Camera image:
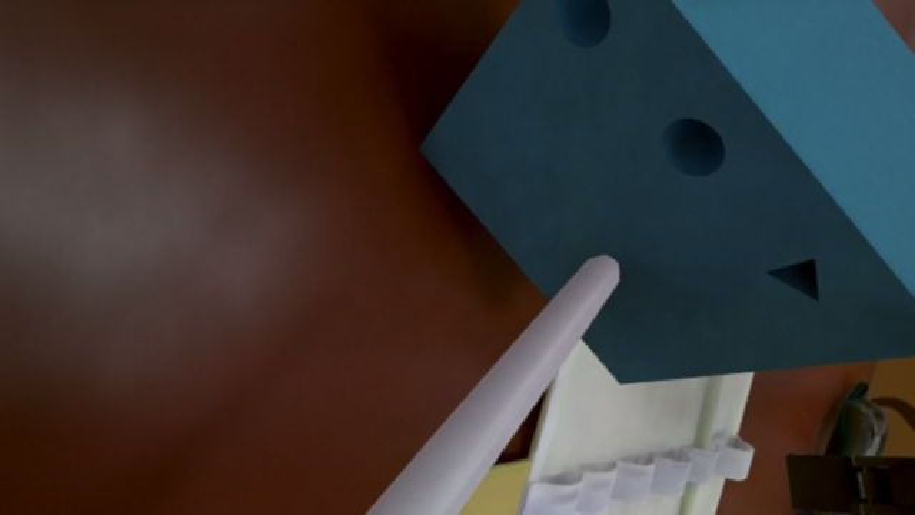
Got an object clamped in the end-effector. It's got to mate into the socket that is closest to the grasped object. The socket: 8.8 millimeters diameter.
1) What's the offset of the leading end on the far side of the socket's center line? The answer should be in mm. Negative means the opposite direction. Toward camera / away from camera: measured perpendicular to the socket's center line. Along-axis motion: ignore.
2.5
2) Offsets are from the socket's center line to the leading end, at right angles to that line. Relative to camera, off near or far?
Far
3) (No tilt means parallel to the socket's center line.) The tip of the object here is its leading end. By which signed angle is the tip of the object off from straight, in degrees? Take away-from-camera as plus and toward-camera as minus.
-5°
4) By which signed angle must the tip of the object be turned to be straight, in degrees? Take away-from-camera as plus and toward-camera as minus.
+5°
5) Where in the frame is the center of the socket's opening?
(691, 148)
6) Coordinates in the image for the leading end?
(609, 262)
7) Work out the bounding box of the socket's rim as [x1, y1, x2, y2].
[660, 118, 725, 176]
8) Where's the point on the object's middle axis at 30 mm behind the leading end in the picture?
(450, 466)
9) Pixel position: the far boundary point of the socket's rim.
(674, 167)
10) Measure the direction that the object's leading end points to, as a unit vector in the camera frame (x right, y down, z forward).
[0.63, -0.67, 0.38]
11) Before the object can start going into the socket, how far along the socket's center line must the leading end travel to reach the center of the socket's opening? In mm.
21.6 mm
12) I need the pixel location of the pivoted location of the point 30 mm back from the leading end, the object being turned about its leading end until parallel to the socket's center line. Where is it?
(441, 450)
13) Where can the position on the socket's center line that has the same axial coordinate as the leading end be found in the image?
(604, 242)
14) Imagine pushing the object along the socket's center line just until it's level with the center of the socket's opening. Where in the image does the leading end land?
(694, 168)
